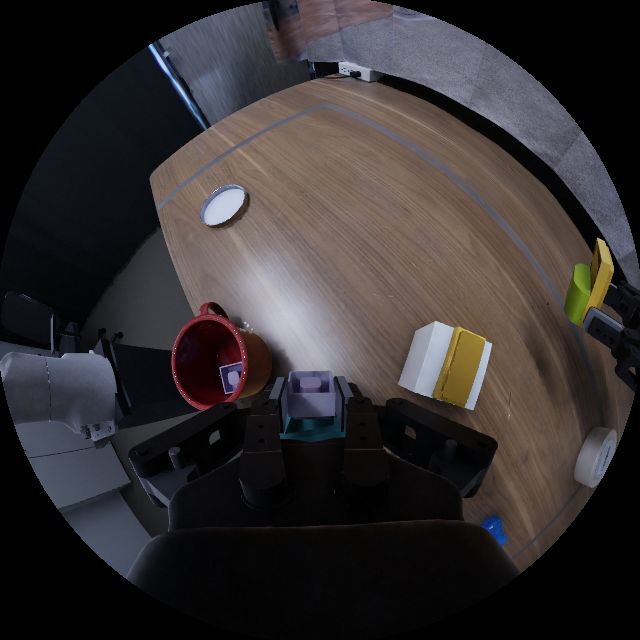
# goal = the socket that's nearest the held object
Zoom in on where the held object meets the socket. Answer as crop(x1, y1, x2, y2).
crop(270, 330, 390, 450)
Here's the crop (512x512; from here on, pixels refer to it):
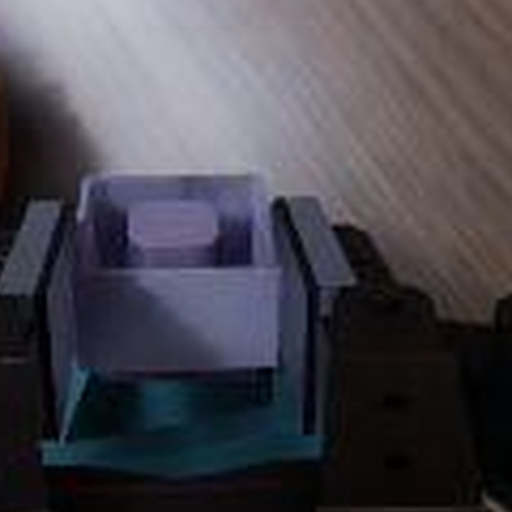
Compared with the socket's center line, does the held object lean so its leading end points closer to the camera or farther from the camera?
Farther
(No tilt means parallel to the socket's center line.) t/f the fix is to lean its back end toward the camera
false
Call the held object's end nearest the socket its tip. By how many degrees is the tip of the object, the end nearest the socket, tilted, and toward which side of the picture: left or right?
13° to the left
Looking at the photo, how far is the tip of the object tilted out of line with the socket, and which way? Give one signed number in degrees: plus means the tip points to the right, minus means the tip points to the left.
-13°
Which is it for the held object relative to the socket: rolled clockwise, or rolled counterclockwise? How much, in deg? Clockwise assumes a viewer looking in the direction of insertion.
5° counterclockwise
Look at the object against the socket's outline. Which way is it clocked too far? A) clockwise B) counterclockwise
B
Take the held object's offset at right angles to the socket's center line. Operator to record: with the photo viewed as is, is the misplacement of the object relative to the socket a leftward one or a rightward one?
Rightward
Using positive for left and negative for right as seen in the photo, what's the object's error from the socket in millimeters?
-2.4 mm
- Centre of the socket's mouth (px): (175, 372)
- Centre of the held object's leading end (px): (177, 334)
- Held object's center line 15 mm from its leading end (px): (175, 264)
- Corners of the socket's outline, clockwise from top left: (98, 344), (273, 307), (273, 405), (63, 443)
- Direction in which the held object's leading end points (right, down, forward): [0.01, 0.97, 0.25]
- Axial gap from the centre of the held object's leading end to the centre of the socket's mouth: 7.3 mm
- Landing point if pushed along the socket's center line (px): (189, 368)
